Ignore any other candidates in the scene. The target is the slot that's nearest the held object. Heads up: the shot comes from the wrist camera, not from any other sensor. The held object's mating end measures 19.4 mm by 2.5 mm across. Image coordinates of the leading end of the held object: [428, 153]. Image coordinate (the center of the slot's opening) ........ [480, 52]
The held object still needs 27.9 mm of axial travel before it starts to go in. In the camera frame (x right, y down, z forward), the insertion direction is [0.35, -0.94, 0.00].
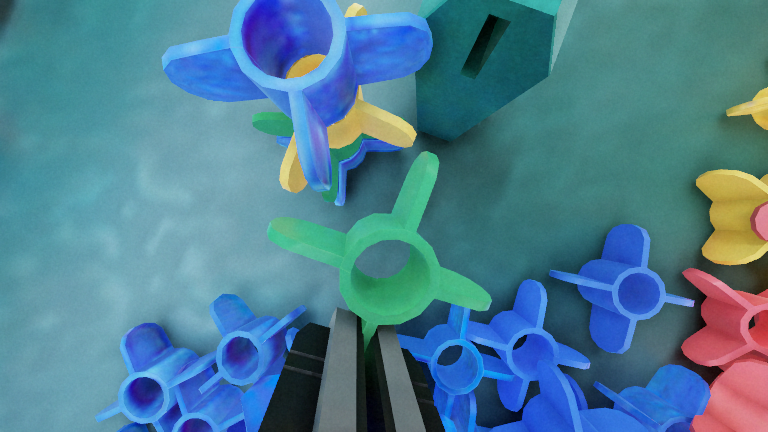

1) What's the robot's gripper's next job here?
Tilt the held object's rear end 7° to the near side, pivoting on its leading end. Turn it 11° counterclockwise, as seen from its rear end. Shift the held object 0.32 cm right and 0.22 cm to the far side. Then slide it straight in.
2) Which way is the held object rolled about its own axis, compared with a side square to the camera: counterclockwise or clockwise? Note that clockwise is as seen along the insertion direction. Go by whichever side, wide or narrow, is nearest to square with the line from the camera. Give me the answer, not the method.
clockwise
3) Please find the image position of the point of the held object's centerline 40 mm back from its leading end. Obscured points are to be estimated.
[368, 304]
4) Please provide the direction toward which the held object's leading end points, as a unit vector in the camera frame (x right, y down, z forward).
[0.36, -0.92, -0.12]
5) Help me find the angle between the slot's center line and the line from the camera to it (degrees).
54°
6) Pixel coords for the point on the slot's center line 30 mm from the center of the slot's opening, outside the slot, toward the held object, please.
[437, 168]
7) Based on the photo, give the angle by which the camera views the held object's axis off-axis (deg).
81°
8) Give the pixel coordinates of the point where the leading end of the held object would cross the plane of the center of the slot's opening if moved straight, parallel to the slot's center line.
[470, 42]
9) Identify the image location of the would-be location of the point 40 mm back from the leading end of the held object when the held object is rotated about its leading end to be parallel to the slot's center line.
[369, 313]
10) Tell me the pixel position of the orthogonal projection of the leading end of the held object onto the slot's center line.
[440, 160]
